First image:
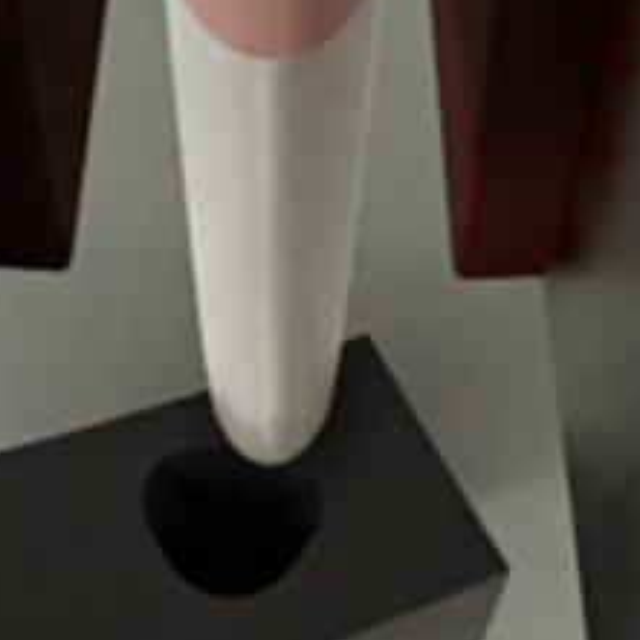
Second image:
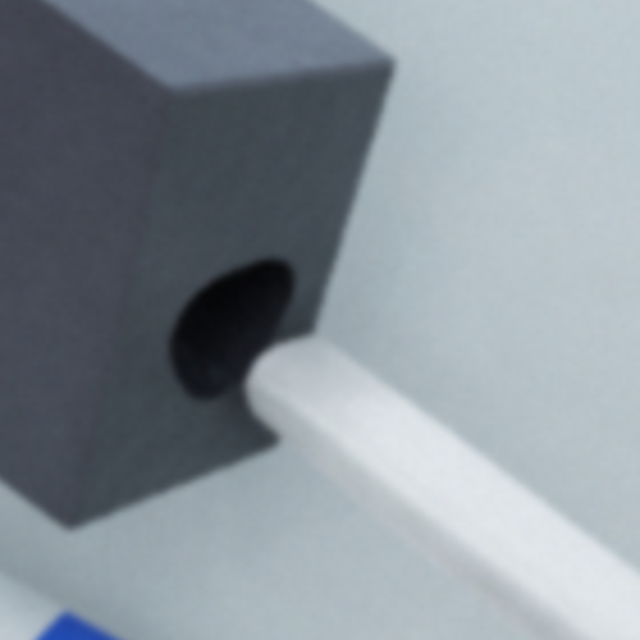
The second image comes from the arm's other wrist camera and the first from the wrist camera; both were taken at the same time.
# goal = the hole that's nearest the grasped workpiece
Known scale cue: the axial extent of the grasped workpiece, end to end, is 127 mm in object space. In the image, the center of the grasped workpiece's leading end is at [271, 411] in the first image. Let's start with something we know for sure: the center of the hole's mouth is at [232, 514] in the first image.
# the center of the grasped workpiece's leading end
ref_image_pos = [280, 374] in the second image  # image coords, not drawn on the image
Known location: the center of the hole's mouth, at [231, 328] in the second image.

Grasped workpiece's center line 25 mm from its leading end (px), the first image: [271, 328]
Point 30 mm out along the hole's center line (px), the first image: [223, 394]
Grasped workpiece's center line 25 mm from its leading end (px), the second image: [431, 491]
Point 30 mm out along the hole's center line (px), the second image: [440, 478]
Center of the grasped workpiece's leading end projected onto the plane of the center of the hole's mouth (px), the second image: [272, 368]
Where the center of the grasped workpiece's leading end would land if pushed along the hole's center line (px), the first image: [271, 416]

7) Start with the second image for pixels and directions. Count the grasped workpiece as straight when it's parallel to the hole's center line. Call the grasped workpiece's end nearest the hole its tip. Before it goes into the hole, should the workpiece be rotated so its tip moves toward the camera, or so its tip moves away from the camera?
It should be rotated so its tip moves toward the camera.

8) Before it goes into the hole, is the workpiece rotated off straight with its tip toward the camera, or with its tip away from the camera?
It's rotated with its tip away from the camera.

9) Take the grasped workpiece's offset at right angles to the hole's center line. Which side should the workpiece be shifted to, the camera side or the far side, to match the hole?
The camera side, 12.8 mm.

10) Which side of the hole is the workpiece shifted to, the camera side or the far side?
The far side, 12.8 mm.

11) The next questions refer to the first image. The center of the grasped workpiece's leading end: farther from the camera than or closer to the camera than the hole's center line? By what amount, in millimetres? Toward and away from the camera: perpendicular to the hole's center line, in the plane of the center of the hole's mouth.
12.1 mm farther

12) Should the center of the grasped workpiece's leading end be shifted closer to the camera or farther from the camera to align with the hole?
Closer
